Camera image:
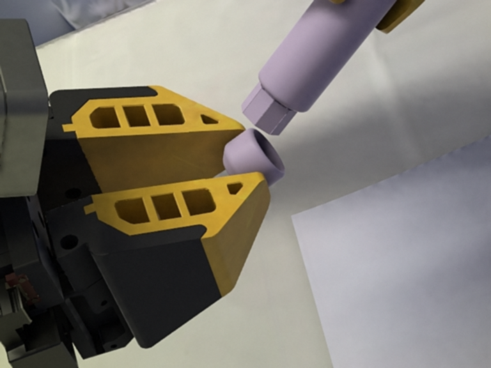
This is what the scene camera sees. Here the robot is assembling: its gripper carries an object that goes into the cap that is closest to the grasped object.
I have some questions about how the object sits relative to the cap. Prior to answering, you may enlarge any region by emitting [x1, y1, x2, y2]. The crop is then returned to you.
[180, 0, 410, 230]
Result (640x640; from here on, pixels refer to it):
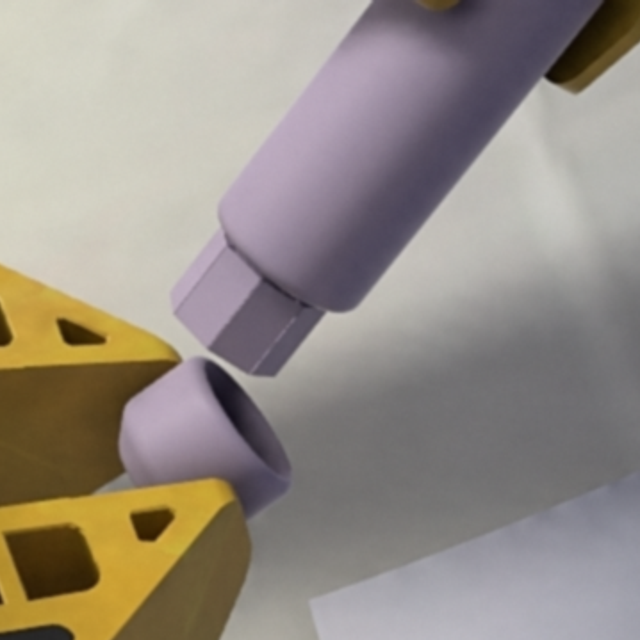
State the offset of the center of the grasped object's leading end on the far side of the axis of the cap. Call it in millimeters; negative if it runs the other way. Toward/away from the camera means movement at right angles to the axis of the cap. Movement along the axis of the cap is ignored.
-6.9
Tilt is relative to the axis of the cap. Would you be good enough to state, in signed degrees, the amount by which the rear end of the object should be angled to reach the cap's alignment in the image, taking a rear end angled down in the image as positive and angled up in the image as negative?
+15.5°
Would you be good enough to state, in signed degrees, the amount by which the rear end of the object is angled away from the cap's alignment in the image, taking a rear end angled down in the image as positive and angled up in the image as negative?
-15.5°
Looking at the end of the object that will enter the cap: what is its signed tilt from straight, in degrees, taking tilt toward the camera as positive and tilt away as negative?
-7.3°
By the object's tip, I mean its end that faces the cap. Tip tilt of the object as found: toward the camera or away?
As found, the tip is tilted 7.3° away from the camera.
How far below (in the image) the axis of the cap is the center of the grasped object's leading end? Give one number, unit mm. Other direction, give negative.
-10.6
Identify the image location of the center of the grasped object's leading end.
[222, 334]
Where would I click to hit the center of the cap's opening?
[247, 419]
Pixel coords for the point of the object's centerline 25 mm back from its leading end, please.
[342, 181]
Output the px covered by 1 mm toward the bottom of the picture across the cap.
7.8
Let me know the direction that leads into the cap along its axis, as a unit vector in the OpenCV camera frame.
[-0.79, 0.56, 0.25]
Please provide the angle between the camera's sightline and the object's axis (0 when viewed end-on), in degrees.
72.0°
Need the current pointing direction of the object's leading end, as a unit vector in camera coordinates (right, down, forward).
[-0.58, 0.73, 0.36]
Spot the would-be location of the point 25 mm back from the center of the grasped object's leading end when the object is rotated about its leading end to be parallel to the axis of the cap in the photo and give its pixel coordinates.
[384, 219]
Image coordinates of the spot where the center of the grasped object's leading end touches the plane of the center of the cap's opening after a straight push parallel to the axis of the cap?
[189, 357]
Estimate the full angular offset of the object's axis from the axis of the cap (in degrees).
17.1°
